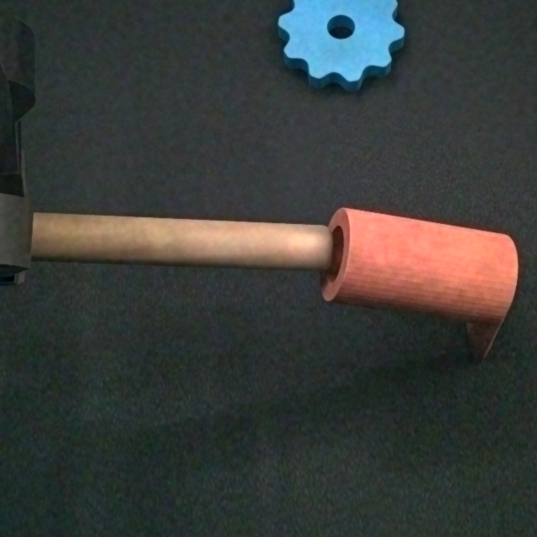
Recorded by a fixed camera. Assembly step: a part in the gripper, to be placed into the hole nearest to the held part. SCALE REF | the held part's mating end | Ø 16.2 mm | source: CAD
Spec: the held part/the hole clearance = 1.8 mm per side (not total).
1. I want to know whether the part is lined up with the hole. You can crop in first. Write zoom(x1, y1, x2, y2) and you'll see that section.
zoom(150, 120, 370, 340)
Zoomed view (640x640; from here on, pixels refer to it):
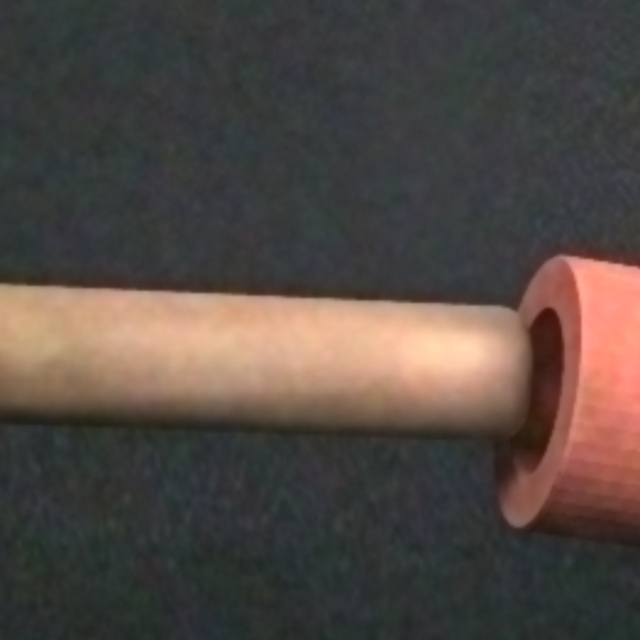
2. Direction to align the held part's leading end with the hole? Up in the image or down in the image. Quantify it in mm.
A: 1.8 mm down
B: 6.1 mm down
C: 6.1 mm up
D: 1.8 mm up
A
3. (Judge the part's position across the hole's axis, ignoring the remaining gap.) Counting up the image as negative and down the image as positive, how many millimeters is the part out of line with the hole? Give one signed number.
-1.8 mm
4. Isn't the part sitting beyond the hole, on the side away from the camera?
Yes
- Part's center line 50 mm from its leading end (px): (96, 362)
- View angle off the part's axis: 75°
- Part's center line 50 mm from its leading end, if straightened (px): (101, 308)
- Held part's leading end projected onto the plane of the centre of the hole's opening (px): (526, 375)
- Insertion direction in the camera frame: [0.96, 0.14, 0.23]
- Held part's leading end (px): (521, 374)
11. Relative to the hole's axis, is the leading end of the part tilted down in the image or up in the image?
Up
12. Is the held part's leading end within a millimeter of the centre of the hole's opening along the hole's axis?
Yes
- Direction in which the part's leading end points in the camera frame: [0.98, 0.02, 0.22]
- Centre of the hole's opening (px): (536, 392)
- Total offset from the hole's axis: 5.3 mm
